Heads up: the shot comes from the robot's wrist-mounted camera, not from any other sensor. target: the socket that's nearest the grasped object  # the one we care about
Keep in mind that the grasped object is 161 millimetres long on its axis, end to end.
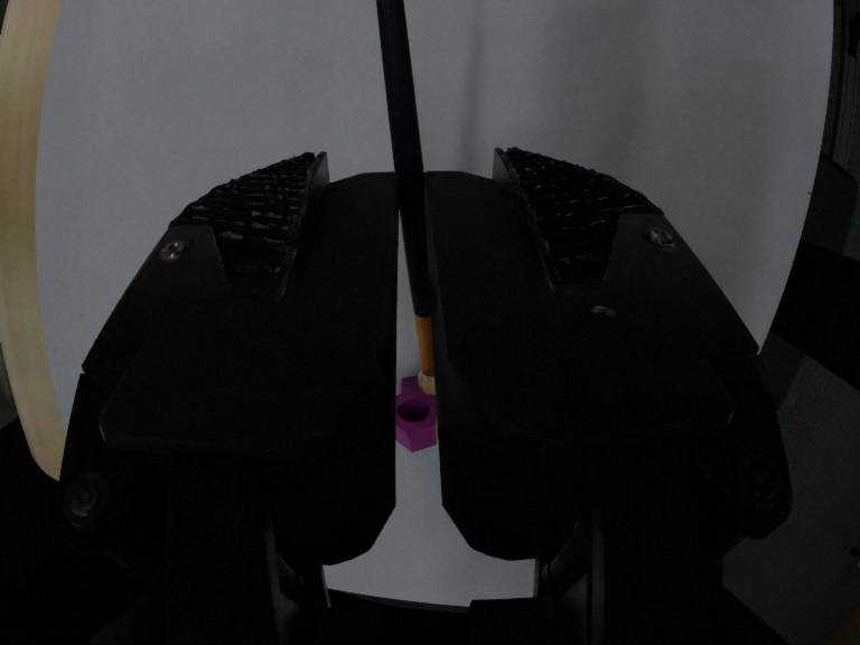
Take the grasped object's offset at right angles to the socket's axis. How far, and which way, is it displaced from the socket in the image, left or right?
9.7 mm right

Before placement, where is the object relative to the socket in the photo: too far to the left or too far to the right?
It's too far to the right.

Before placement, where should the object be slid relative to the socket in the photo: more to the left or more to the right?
It should be slid more to the left.

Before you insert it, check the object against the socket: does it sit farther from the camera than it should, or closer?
Farther

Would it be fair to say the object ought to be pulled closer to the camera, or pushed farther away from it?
pulled

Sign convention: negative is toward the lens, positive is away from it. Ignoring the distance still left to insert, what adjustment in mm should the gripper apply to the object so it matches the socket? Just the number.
-1.7

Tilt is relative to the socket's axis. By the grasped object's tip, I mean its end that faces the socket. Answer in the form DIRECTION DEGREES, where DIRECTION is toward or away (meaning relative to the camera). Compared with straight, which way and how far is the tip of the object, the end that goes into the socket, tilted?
away 4

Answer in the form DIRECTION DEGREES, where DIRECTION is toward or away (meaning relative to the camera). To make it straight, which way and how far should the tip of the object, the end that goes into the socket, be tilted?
toward 4

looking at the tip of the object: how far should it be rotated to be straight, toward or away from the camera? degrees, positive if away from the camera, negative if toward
-4°
